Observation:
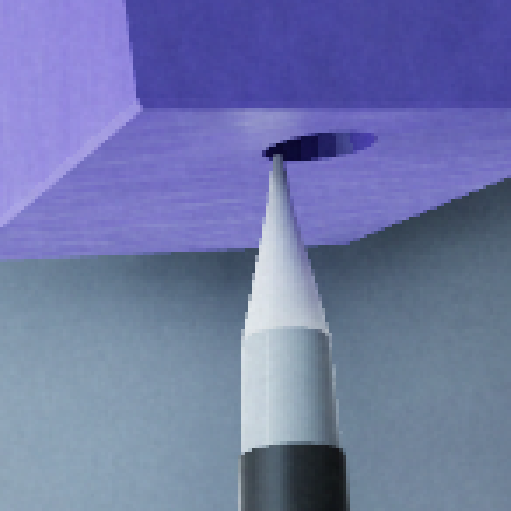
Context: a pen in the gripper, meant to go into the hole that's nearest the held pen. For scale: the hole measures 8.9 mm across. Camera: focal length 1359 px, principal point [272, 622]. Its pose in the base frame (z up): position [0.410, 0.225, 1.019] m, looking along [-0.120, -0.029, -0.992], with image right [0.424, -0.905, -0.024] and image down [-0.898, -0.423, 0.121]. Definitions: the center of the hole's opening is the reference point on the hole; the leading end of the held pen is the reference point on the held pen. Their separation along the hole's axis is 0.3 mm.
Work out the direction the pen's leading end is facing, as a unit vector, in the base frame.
[0.85, 0.45, -0.27]
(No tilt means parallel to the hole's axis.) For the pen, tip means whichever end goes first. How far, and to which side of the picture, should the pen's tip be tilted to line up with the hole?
4° to the left
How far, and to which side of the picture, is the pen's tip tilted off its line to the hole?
4° to the right
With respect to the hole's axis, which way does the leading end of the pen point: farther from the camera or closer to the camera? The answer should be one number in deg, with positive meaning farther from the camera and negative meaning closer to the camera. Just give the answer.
16
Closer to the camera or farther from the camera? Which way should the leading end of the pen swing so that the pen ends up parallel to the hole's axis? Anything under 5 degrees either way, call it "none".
Closer
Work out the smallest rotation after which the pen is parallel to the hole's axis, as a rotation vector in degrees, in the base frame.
[8, -13, 4]
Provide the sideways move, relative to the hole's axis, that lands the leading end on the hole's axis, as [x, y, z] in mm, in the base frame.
[1.7, -2.8, 0.2]
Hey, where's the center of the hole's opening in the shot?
[320, 147]
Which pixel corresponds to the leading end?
[278, 157]
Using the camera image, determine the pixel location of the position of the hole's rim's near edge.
[319, 133]
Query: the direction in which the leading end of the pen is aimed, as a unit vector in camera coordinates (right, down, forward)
[-0.04, -0.99, 0.16]
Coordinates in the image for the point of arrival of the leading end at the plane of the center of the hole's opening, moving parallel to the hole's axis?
[277, 153]
